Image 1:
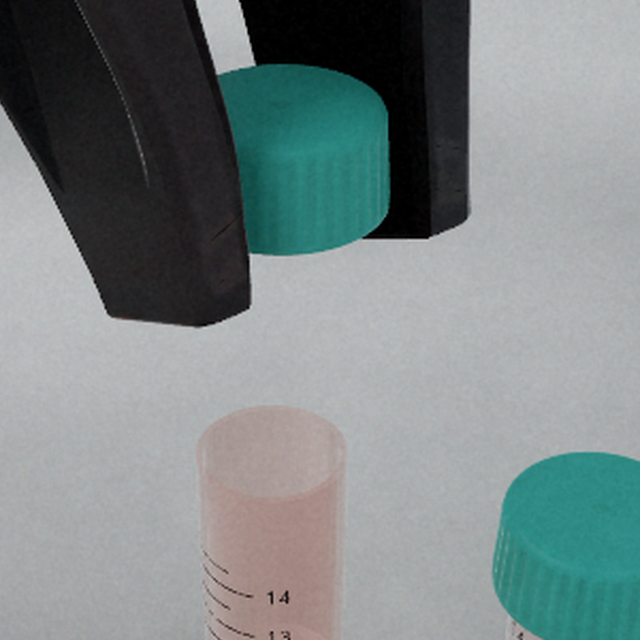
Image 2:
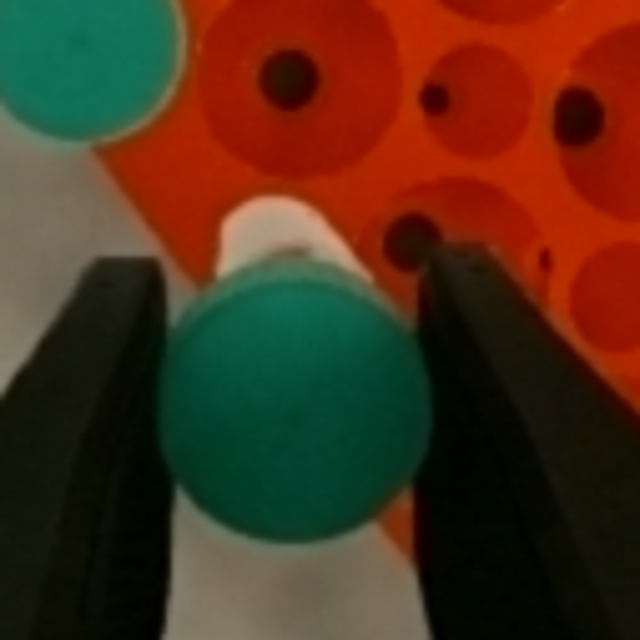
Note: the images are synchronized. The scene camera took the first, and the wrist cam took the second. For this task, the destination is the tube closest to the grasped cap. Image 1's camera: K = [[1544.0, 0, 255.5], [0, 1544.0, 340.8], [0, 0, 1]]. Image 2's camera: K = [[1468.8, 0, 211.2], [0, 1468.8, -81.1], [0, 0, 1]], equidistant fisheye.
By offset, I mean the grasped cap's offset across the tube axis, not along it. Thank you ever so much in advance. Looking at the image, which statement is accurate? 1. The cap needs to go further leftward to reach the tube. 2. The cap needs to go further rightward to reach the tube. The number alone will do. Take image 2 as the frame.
2
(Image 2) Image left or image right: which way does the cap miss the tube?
Image left
